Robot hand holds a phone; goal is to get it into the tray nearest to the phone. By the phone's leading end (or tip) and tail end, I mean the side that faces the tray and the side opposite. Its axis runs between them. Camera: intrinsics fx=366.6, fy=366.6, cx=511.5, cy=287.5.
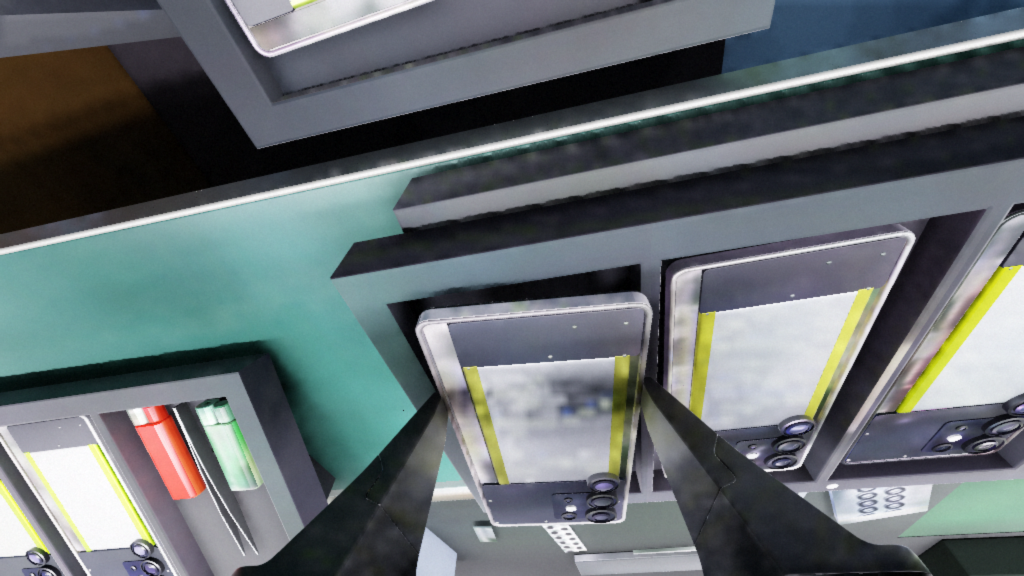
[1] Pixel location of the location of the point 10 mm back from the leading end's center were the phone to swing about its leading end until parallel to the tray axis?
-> (548, 458)
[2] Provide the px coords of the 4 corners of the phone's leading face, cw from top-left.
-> (416, 307), (647, 287), (621, 511), (494, 515)
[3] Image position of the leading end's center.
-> (546, 437)
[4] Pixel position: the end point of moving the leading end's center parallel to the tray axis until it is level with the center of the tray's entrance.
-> (545, 418)
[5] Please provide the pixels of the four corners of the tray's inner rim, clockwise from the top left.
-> (384, 304), (641, 263), (642, 493), (498, 502)
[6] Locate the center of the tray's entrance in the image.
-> (546, 423)
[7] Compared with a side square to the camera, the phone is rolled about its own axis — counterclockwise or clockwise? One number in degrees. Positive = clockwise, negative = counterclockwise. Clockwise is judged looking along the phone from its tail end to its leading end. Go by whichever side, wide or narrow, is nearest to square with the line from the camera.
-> -2
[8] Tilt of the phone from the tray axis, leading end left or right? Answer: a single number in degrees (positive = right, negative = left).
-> 0
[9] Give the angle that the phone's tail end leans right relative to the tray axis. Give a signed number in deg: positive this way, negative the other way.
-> 0
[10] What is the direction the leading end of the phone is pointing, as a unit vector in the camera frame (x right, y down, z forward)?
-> [0.02, -0.60, 0.80]
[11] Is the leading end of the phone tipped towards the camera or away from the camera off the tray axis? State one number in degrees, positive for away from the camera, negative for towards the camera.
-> 1
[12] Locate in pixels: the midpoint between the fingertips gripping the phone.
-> (545, 389)
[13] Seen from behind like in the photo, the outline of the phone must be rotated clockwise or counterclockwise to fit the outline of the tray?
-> counterclockwise
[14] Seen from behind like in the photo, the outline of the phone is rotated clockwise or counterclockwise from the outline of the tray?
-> clockwise
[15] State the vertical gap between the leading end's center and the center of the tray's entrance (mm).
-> 9.7 mm
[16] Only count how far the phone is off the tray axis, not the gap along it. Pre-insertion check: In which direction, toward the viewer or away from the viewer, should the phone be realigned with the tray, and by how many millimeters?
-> Away from the viewer, 3.8 mm
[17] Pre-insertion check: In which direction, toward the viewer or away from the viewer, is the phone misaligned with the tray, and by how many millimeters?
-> Toward the viewer, 3.8 mm
